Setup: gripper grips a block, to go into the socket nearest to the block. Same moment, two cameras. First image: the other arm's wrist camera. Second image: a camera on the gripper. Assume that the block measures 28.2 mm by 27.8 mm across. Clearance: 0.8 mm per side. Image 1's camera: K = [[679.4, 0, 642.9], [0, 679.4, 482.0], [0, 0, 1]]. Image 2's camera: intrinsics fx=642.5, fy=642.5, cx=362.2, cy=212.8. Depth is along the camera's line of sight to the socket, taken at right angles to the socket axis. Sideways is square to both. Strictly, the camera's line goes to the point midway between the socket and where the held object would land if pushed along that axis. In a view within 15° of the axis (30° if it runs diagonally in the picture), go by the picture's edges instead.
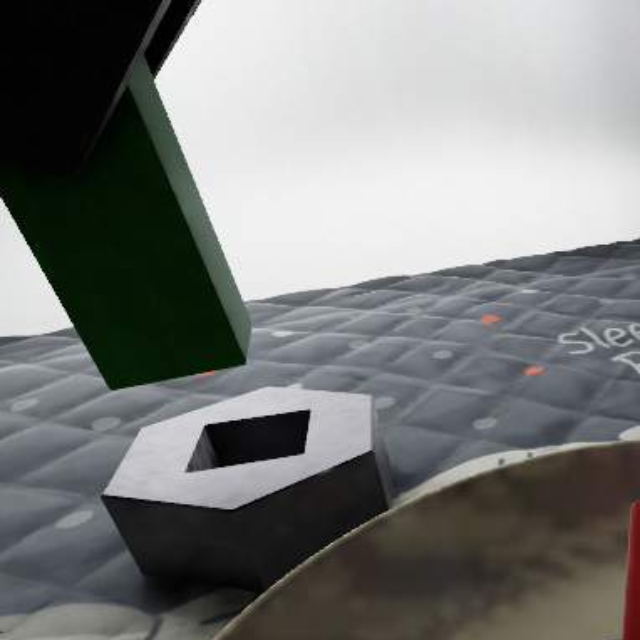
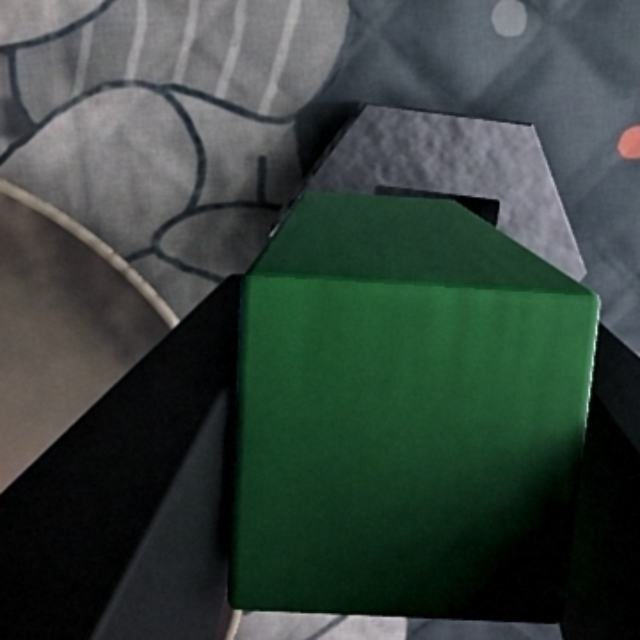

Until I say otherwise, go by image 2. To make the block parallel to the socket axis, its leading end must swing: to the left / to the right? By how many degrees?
0.8 degrees left
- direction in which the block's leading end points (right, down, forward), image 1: [0.05, 0.82, 0.58]
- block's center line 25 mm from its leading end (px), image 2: (381, 308)
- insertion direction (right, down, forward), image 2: [-0.04, -0.18, 0.98]

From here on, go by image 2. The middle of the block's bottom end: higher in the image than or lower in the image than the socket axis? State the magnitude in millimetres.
5.0 mm higher

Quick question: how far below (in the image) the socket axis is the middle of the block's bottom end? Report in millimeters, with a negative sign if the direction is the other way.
-5.0
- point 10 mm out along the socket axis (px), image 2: (435, 266)
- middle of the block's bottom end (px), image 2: (374, 271)
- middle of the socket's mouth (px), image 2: (428, 254)

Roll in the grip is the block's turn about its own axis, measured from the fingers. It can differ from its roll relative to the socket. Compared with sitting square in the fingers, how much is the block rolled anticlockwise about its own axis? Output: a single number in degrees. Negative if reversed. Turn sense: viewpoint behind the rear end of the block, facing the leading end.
-0.6

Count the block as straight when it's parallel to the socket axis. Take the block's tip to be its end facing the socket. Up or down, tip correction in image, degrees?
Up 3.0°

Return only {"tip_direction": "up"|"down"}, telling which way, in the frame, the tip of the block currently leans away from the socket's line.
{"tip_direction": "down"}

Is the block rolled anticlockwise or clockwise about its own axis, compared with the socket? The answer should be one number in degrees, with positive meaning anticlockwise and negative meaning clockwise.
3.5

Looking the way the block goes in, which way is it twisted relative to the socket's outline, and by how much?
Counterclockwise, 3.5°
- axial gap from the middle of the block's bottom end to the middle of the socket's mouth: 31.7 mm
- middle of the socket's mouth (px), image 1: (252, 438)
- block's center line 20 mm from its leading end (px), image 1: (149, 275)
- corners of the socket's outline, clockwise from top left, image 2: (375, 184), (500, 200), (480, 322), (358, 308)
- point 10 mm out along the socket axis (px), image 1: (240, 407)
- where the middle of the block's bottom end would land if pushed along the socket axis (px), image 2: (367, 234)
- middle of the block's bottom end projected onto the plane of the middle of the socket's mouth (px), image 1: (232, 466)
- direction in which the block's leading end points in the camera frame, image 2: [-0.02, -0.13, 0.99]

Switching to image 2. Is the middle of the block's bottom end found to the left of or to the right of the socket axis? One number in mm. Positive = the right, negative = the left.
-14.5

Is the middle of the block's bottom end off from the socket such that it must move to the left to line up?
no
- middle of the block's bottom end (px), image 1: (188, 356)

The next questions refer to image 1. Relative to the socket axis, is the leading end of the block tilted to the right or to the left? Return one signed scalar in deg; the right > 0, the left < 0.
3.1

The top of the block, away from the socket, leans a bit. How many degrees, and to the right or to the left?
3.1° to the left

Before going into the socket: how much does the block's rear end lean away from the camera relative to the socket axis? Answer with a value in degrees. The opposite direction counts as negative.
-0.4
